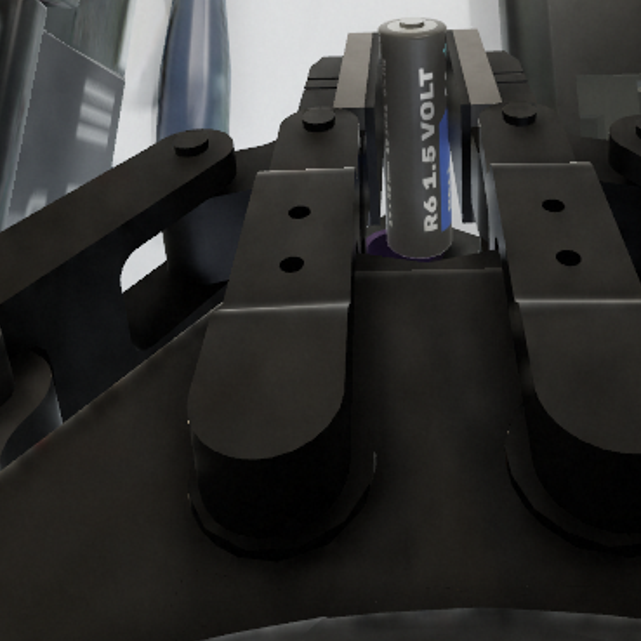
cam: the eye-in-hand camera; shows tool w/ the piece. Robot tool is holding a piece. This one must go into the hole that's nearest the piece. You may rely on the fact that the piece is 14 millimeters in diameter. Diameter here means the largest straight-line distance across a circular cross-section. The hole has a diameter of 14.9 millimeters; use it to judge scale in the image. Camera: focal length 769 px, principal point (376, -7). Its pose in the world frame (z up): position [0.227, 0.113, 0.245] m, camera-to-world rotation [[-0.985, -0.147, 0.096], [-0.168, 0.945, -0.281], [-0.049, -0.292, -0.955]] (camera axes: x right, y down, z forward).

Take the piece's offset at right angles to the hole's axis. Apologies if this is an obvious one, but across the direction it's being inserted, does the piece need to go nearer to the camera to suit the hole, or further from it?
nearer

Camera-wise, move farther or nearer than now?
Nearer

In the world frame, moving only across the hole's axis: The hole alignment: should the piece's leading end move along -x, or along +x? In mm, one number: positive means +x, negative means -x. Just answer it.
3.6

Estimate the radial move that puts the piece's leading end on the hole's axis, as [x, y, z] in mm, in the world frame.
[3.6, 1.2, 0.9]

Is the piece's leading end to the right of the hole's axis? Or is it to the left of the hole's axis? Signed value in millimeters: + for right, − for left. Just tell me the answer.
3.8

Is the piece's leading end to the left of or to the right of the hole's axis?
right

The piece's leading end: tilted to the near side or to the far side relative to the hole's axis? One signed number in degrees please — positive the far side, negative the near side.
0

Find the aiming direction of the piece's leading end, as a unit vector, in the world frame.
[-0.16, 0.85, -0.50]

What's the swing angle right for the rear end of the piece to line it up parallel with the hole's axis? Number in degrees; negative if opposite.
0

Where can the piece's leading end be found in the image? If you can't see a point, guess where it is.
(419, 242)

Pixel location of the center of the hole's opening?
(402, 249)

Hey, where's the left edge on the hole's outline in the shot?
(367, 249)

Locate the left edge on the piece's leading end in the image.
(387, 242)

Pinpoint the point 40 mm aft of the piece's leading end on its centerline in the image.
(413, 65)

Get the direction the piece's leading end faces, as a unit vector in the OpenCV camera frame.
[0.04, 0.97, 0.23]

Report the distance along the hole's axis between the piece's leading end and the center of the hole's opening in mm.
1.0 mm

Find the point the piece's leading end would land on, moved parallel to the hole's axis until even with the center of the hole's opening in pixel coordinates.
(419, 246)
